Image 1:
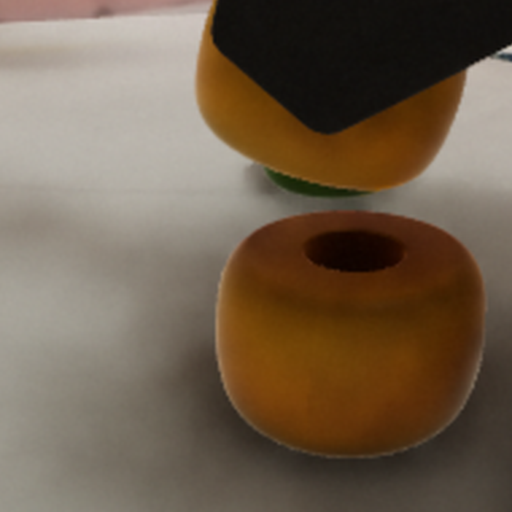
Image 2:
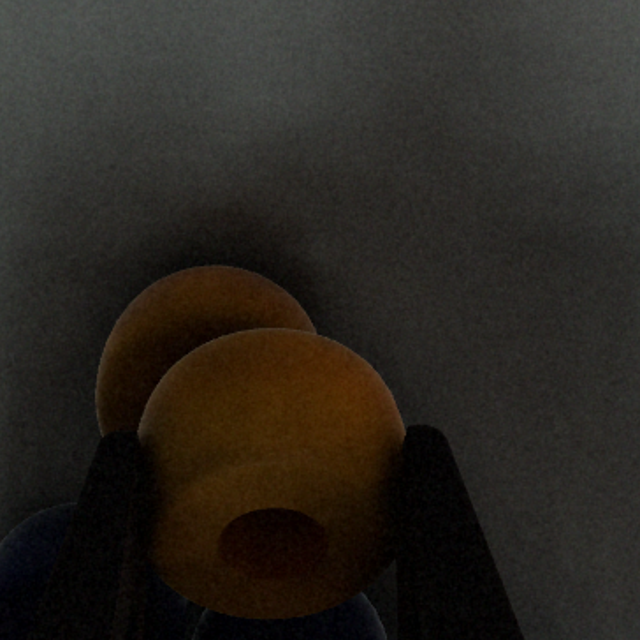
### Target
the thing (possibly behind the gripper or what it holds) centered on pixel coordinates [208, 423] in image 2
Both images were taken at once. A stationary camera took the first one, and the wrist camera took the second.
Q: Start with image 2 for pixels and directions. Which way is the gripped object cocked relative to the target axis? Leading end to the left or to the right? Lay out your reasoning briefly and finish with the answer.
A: Leading end at (271,408)
10 mm back along its center line: (271,478)
If it were straight, that would be at (269,459)
The difference has a component of 4.0 px to the right
At about 9.77 px/mm, that's 4.0 / 9.77 = 0.4 mm
Its back end leans asin(0.4 / 10) = 2° that way, so its leading end points to the left
=> left

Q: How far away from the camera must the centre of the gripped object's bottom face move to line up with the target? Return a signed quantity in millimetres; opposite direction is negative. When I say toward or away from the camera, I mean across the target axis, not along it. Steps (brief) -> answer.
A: Image 2: leading end at (271,408), target at (208,423)
Image 1: leading end at (308,144), target at (354,248)
Let g be the gap along the axis, d the offset away from image 2's camera, and s the offset to the right in image 2
s ≈ 6.9 mm
In image 2 it looks -2.3 mm out along the axis: 0.51 g + 0.86 d - 0.04 s = -2.3
In image 1 it looks 11.3 mm out along the axis: 0.91 g - 0.1 d + 0.39 s = 11.3
Solving: g = 8.6 mm, d = -7.5 mm
=> 7.5

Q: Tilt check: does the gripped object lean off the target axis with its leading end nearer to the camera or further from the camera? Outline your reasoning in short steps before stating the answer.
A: If it were straight, the gripped object would be seen about 30° from end-on
It's seen about 45° from end-on
Its back end leans 45 - 30 = 15° further from the camera, so its leading end points nearer to the camera
=> nearer
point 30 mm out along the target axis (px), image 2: (188,589)
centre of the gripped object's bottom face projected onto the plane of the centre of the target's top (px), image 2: (271,371)
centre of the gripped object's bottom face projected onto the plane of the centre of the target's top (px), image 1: (306,216)

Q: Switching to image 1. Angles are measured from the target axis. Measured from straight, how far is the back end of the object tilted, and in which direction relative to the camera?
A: 2°, toward the camera
